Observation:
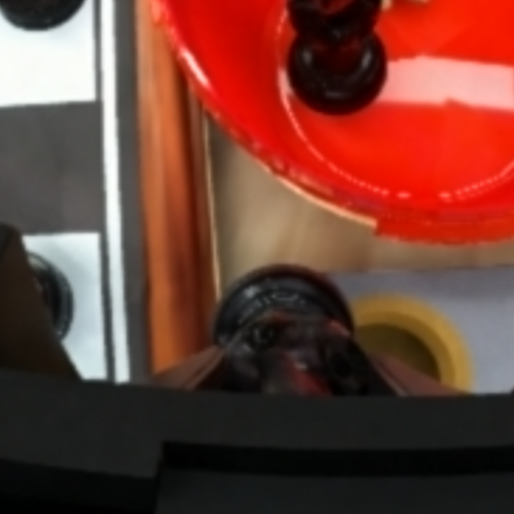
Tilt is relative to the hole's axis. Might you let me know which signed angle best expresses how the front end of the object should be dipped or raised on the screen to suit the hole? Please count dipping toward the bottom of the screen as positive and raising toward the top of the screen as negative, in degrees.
+18°
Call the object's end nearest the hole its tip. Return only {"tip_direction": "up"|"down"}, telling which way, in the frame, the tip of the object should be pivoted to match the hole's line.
{"tip_direction": "down"}
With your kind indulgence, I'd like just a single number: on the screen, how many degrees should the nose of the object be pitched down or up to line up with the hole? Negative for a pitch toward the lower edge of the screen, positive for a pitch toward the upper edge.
-18°
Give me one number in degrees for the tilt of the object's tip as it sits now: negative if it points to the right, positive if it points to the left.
+4°
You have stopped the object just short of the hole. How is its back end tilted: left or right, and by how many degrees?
Right, 4°
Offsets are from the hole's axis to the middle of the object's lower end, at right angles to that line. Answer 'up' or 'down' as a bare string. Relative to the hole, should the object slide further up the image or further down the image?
down
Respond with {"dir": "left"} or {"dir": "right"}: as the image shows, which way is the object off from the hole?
{"dir": "left"}
